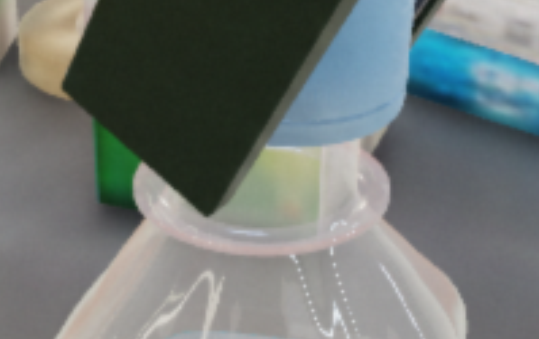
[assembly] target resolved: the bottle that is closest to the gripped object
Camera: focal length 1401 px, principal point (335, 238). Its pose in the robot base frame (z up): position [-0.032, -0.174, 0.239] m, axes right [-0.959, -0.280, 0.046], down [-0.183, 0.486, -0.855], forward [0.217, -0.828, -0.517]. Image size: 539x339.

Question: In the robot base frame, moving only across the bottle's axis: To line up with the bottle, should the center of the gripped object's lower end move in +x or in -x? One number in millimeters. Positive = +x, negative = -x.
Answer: 2
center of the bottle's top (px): (262, 179)
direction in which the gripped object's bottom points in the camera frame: [-0.09, 0.84, 0.54]
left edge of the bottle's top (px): (133, 175)
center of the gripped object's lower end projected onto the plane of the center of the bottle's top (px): (276, 184)

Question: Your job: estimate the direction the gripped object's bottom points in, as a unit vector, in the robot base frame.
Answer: [0.05, -0.01, -1.00]

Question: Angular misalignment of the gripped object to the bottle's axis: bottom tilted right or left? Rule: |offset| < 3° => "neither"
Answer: neither

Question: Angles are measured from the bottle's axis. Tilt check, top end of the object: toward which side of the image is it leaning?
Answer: Right

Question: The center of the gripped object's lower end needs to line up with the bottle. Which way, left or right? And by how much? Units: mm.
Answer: 2 mm left

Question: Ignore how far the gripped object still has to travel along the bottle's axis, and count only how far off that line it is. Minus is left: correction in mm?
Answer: -2 mm
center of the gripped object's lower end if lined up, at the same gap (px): (264, 82)

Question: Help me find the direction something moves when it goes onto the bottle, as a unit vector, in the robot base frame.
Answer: [0.00, 0.00, -1.00]

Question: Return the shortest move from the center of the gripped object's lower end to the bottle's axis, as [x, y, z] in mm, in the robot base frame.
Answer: [2.2, -0.7, 0.0]
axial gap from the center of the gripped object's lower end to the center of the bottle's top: 14 mm

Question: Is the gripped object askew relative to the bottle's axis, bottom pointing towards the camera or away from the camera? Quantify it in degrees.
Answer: 1° away

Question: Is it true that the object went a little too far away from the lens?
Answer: No
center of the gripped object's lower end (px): (279, 87)
